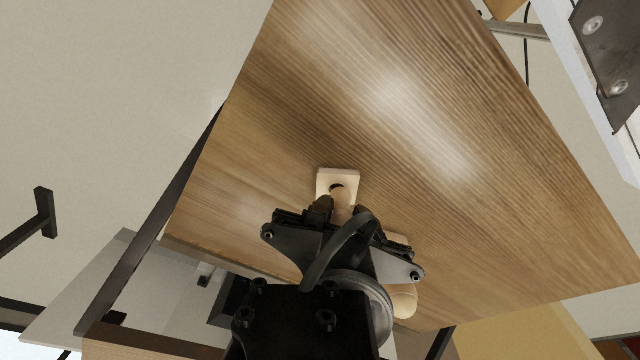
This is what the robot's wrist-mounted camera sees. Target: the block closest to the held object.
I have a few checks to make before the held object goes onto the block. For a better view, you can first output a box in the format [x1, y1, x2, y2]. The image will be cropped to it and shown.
[290, 160, 420, 290]
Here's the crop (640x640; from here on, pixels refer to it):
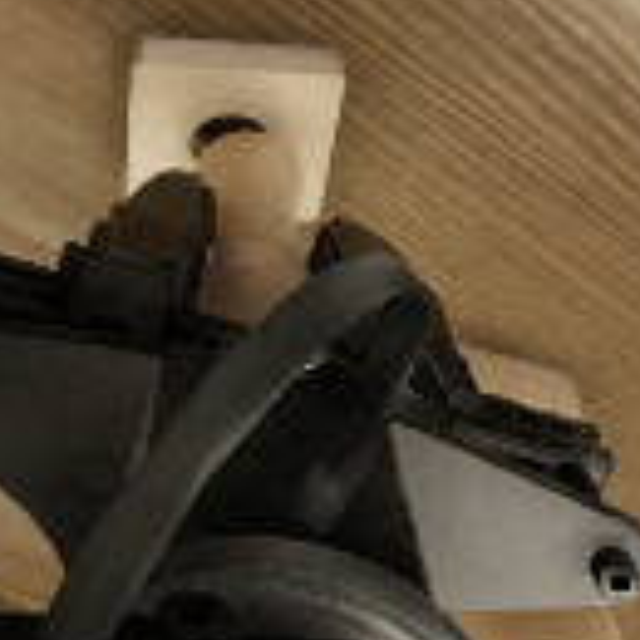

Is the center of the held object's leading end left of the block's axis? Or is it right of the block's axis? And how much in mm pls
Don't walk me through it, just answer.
right, 4.0 mm

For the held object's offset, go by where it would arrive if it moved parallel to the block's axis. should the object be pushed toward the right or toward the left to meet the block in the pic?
toward the left

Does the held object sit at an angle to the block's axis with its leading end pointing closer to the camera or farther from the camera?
farther

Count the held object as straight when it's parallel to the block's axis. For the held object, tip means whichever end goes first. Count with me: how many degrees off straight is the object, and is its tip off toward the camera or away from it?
24 degrees, away from the camera.
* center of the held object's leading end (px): x=248, y=184
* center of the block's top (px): x=228, y=147
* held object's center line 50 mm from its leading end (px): x=249, y=287
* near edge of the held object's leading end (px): x=247, y=130
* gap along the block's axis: 9.7 mm
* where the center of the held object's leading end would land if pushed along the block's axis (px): x=247, y=153
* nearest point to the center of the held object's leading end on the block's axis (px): x=229, y=177
